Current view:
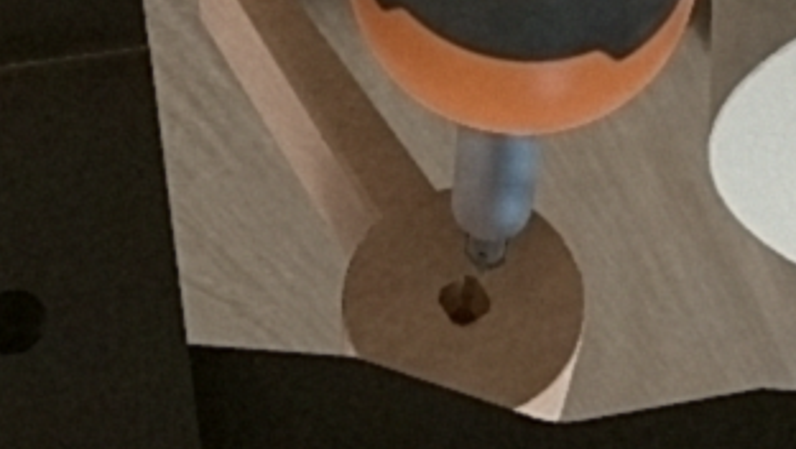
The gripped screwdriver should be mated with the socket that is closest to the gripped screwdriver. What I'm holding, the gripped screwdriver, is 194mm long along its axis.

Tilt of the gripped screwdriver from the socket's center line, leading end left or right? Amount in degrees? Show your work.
Leading end at (483,267)
50 mm back along its center line: (507,84)
If it were straight, that would be at (514,76)
The difference has a component of 6.1 px left
At about 10.72 px/mm, that's 6.1 / 10.72 = 0.6 mm
Its rear end leans asin(0.6 / 50) = 1° that way, so its leading end points right
Answer: 1° right
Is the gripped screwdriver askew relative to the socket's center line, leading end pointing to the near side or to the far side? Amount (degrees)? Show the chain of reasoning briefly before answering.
Leading end at (483,267)
50 mm back along its center line: (507,84)
If it were straight, that would be at (514,76)
The difference has a component of 9.1 px to the near side
At about 9.79 px/mm, that's 9.1 / 9.79 = 0.9 mm
Its rear end leans asin(0.9 / 50) = 1° that way, so its leading end points to the far side
Answer: 1° to the far side
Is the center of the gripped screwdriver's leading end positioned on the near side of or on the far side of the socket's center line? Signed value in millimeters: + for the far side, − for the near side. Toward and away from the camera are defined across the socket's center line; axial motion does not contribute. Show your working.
Leading end at (483,267), socket at (464,300)
Gap along the axis ≈ 6.8 mm
Pushed straight in, it lands at (480,288)
Its miss has a component of 14.4 px to the far side
Scale that way ≈ 8.51 px/mm
Offset = 14.4 / 8.51 = 1.7 mm
Answer: 1.7
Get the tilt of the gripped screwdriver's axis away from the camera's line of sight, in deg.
20
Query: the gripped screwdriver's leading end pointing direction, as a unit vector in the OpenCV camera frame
[-0.05, 0.52, 0.86]
